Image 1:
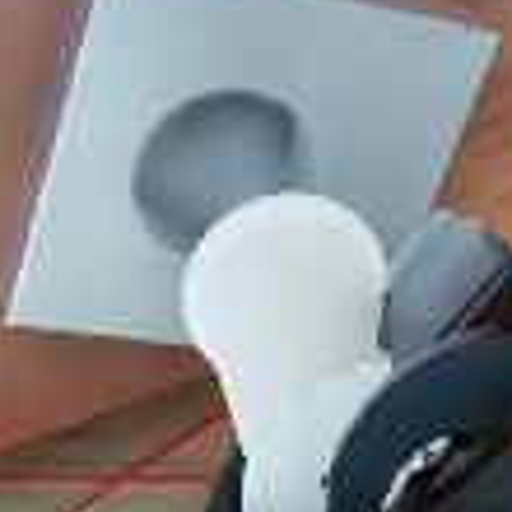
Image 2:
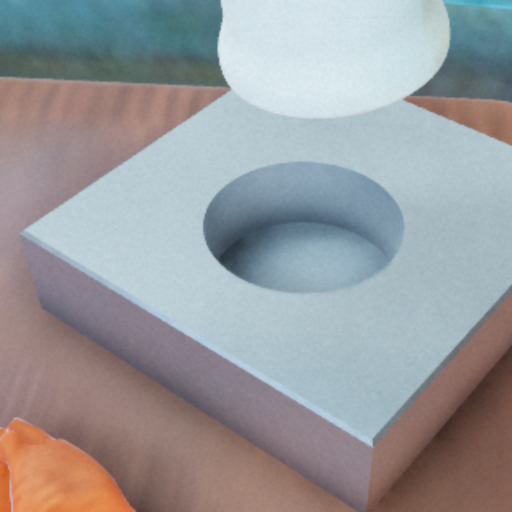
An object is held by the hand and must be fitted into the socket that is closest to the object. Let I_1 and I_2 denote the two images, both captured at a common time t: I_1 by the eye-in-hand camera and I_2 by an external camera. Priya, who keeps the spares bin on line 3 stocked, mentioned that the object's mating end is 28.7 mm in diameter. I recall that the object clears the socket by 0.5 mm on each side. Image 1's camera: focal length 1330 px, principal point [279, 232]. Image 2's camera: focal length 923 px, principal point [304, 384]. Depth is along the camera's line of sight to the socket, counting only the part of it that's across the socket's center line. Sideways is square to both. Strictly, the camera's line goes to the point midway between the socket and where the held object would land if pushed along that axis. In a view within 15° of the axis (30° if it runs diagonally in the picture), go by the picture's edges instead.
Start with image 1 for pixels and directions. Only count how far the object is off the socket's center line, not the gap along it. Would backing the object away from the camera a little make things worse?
Yes

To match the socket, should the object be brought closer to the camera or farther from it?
Closer
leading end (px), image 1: [283, 286]
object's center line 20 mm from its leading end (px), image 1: [316, 354]
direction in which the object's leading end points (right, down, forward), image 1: [-0.21, -0.40, 0.89]
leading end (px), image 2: [334, 52]
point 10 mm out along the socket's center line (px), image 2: [304, 167]

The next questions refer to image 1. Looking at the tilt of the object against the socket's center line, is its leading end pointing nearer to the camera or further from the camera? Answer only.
further
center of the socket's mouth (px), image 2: [303, 223]
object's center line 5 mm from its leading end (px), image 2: [330, 15]
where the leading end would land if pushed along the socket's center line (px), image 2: [328, 221]
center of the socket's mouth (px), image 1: [225, 178]

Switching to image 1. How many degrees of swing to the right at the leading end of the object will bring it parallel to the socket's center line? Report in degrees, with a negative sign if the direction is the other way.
-1
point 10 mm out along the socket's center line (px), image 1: [241, 208]
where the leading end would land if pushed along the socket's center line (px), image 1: [235, 195]
